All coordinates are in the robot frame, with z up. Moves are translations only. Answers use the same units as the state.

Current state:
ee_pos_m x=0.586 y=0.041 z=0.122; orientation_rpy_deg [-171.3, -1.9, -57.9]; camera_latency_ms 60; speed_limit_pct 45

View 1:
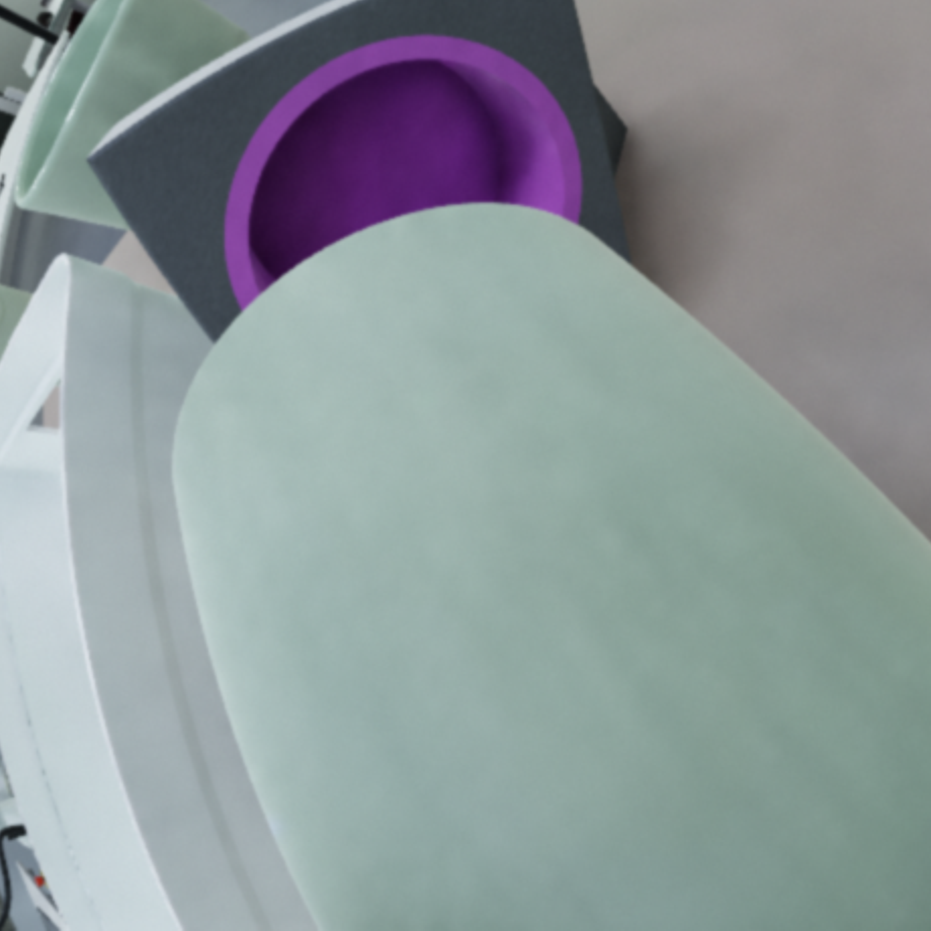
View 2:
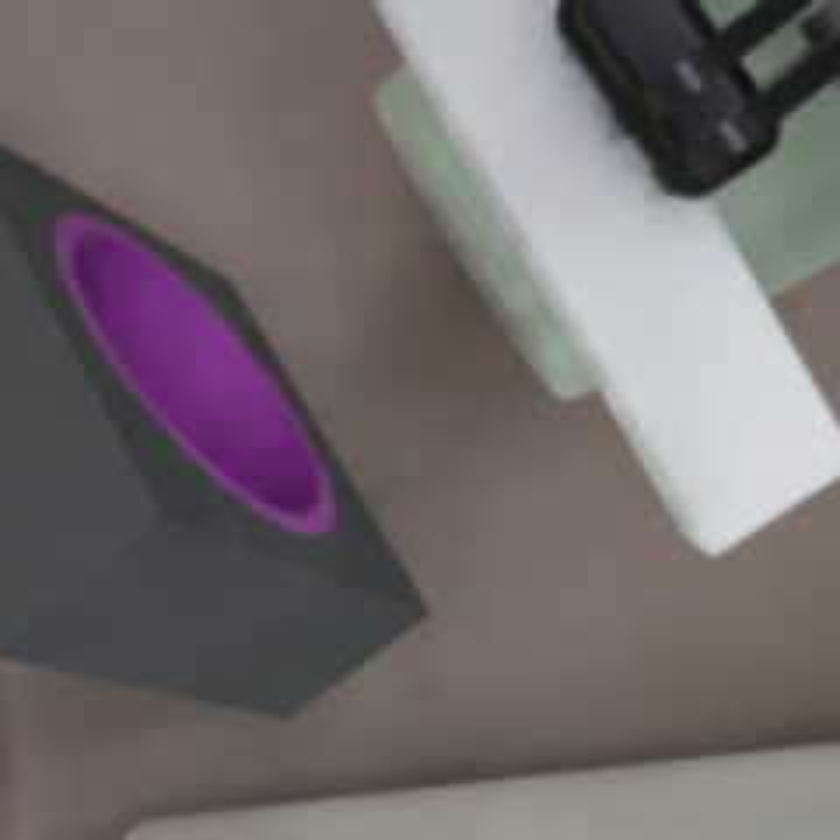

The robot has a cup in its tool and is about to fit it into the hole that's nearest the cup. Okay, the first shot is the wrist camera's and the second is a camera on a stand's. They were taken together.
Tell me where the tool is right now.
x=0.586 y=0.041 z=0.122
